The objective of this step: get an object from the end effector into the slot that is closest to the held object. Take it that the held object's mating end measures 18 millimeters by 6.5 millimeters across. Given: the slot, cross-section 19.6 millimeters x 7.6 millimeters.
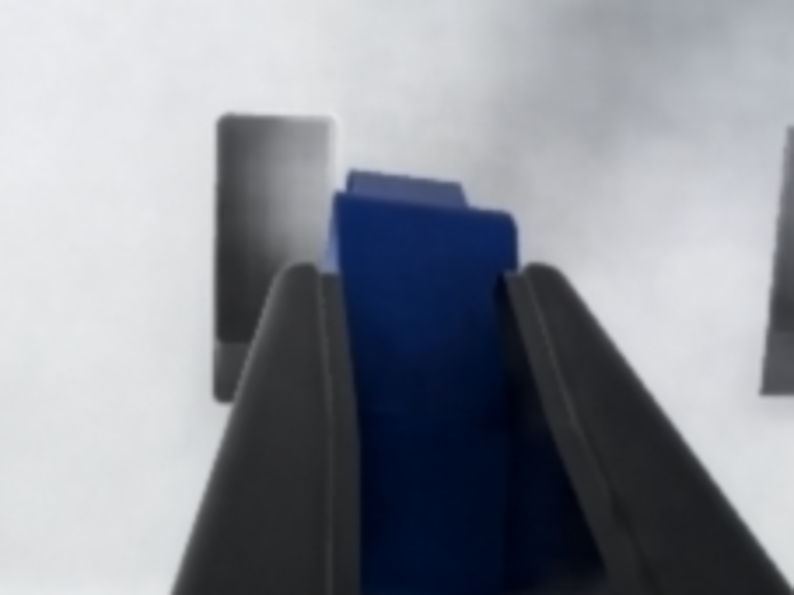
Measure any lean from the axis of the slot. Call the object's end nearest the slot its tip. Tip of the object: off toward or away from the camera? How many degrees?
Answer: Away, 2°
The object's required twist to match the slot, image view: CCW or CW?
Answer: CCW
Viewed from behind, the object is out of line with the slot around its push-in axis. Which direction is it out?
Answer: Clockwise
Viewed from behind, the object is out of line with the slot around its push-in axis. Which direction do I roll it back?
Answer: Counterclockwise
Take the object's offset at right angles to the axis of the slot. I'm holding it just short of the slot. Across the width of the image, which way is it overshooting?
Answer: To the right.
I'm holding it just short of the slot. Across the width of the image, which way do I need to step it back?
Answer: To the left.
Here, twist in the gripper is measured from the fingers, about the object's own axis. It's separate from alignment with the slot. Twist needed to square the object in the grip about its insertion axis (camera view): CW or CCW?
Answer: CCW
